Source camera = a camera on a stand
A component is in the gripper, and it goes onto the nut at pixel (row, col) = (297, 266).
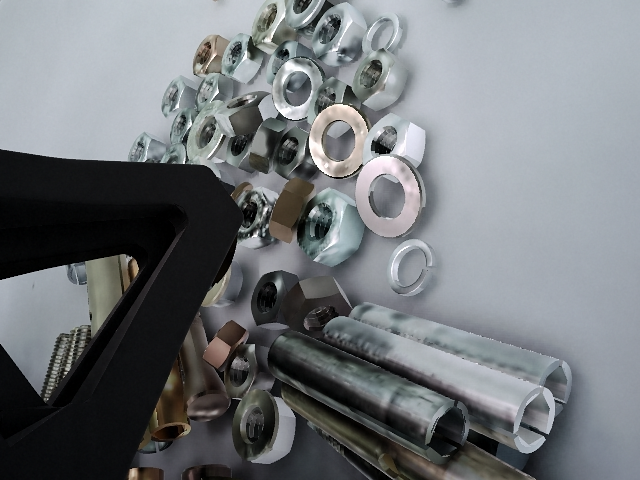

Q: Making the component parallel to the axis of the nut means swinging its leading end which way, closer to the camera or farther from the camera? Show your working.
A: If it were straight, the component would be seen about 59° from end-on
It's seen about 65° from end-on
Its rear end leans 65 - 59 = 6° farther from the camera, so its leading end points closer to the camera
Answer: Farther
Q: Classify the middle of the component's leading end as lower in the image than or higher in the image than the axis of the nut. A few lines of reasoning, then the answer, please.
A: Leading end at x=221, y=248, nut at x=266, y=297
Gap along the axis ≈ 15.9 mm
Pushed straight on, it lands at x=277, y=266
Its miss has a component of 32.5 px up in the image
Scale that way ≈ 4.29 px/mm
Offset = 32.5 / 4.29 = 7.6 mm
Answer: Higher
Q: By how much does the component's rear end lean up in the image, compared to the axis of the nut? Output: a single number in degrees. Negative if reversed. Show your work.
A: Leading end at x=221, y=248
10 mm back along its center line: x=179, y=238
If it were straight, that would be at x=182, y=235
The difference has a component of 3.4 px down in the image
At about 4.74 px/mm, that's 3.4 / 4.74 = 0.7 mm
Its rear end leans asin(0.7 / 10) = 4° that way, so its leading end points up in the image
Answer: -4
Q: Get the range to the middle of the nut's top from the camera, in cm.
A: 16.2 cm
